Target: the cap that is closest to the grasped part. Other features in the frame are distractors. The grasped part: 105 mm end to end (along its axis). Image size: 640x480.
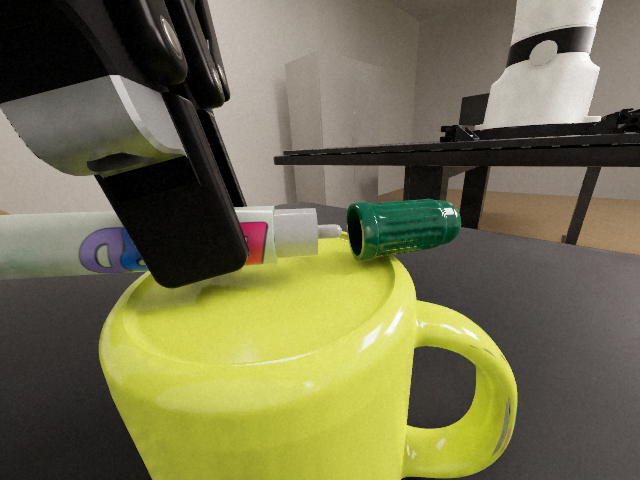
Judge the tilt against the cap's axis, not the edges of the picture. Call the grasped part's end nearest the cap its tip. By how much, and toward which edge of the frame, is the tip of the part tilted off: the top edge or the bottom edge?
4° toward the bottom edge
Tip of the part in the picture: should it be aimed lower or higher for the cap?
higher
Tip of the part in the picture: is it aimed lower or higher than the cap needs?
lower
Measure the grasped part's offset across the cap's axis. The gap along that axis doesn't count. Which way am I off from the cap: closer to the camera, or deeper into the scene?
Closer to the camera.
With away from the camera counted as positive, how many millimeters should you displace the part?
6.1 mm
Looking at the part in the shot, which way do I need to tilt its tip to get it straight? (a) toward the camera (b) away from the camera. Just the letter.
b
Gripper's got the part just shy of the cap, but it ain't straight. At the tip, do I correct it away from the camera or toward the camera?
Away
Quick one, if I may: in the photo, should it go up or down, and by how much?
Down, 0.8 mm
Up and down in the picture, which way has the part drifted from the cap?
Up
